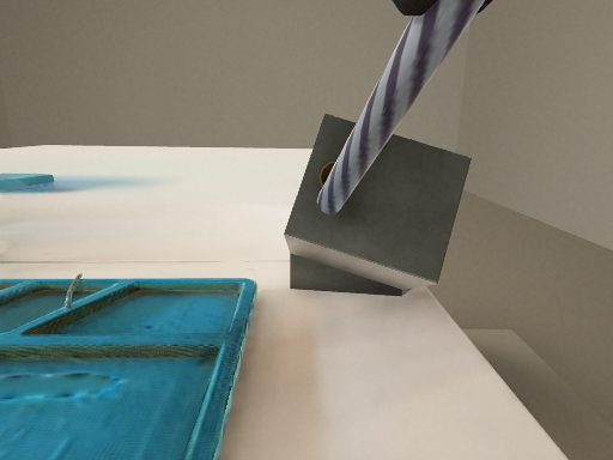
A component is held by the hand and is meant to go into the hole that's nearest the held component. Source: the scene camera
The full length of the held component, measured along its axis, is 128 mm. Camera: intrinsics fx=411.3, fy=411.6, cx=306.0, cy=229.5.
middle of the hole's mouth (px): (337, 177)
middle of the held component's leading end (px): (329, 202)
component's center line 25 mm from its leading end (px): (354, 160)
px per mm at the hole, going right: 3.3
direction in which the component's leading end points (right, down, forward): [-0.19, 0.34, 0.92]
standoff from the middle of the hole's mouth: 2.8 mm
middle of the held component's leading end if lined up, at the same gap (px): (338, 174)
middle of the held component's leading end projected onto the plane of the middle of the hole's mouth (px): (328, 205)
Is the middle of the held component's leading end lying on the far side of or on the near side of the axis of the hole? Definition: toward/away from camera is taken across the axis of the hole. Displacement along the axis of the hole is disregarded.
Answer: near side
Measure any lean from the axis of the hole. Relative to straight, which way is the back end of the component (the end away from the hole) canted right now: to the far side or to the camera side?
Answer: Far side
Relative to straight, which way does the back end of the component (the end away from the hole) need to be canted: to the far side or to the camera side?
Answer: Camera side
